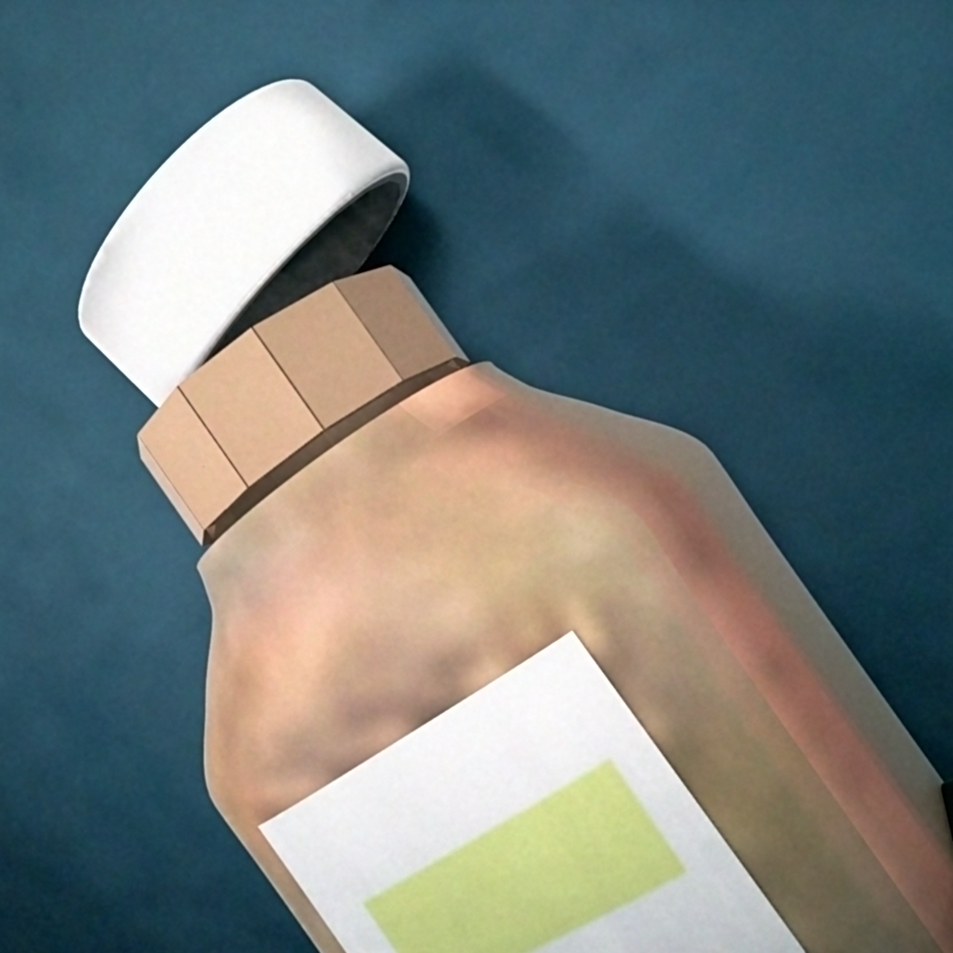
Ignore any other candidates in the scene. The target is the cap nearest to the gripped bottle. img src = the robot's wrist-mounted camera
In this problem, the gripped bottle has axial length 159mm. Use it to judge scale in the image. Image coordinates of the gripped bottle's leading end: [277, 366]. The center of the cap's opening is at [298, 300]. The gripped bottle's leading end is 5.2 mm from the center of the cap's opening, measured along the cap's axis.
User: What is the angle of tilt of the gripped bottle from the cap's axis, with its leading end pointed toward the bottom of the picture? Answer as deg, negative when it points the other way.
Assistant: -12

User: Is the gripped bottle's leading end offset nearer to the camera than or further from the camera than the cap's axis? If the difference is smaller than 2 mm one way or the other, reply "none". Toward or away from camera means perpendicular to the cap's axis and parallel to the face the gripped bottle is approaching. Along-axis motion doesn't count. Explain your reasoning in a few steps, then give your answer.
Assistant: Leading end at [277, 366], cap at [298, 300]
Gap along the axis ≈ 5.2 mm
Pushed straight in, it lands at [242, 334]
Its miss has a component of 17.9 px nearer to the camera
Scale that way ≈ 1.7 px/mm
Offset = 17.9 / 1.7 = 10.5 mm
=> Nearer

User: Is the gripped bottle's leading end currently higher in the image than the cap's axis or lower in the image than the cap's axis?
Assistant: Lower

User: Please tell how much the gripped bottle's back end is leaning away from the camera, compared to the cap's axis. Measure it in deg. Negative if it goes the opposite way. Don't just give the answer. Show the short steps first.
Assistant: If it were straight, the gripped bottle would be seen about 81° from end-on
It's seen about 76° from end-on
Its back end leans 81 - 76 = 5° nearer to the camera, so its leading end points further from the camera
=> -5
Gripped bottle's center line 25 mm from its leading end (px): [407, 550]
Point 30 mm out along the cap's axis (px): [480, 465]
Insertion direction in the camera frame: [-0.74, -0.67, -0.06]
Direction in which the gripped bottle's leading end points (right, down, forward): [-0.58, -0.81, 0.04]
